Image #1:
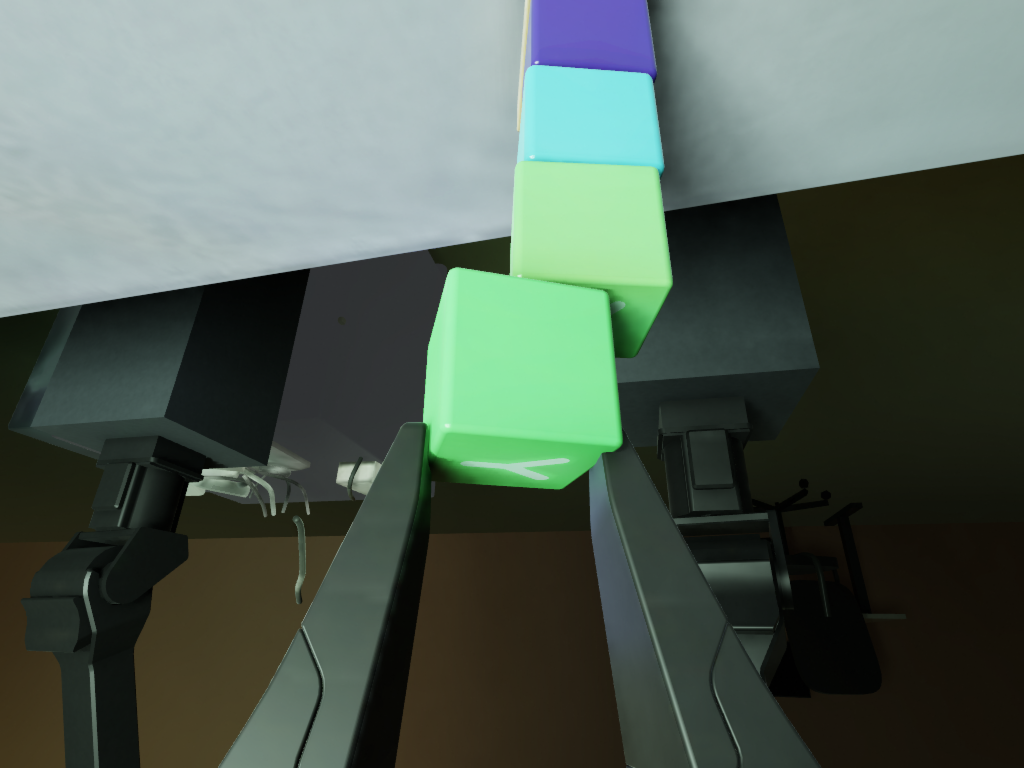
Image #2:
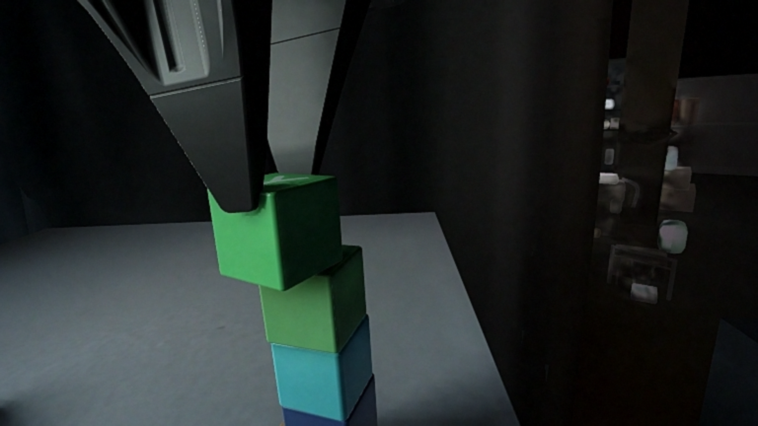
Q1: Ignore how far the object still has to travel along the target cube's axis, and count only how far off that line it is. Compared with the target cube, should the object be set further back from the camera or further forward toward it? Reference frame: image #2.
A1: Further back

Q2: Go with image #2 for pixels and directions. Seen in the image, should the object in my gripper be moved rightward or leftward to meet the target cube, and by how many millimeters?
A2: Rightward, 10 mm

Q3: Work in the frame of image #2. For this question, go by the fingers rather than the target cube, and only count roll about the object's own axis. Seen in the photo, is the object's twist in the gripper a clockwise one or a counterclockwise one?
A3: It's a clockwise twist.

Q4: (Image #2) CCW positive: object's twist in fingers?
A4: -13°

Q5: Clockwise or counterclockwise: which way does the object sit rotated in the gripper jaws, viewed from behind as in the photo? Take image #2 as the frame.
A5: Clockwise

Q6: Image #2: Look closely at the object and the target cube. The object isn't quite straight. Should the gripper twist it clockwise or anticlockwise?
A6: anticlockwise
